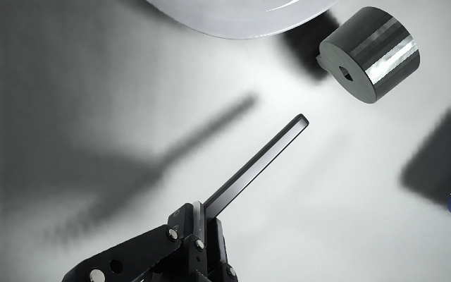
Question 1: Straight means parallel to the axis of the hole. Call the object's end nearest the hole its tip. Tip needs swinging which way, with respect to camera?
Toward the camera.
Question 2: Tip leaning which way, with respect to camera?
Away from the camera.
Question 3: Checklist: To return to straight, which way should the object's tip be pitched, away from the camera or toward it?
The tip should be pitched 8.6° toward the camera.
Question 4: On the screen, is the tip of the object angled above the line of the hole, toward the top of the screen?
Yes
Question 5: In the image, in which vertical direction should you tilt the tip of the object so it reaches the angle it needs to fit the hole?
Down
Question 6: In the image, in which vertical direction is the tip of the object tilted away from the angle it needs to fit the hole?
Up
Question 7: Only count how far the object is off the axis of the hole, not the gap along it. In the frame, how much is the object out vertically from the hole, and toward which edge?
5 mm, toward the bottom edge
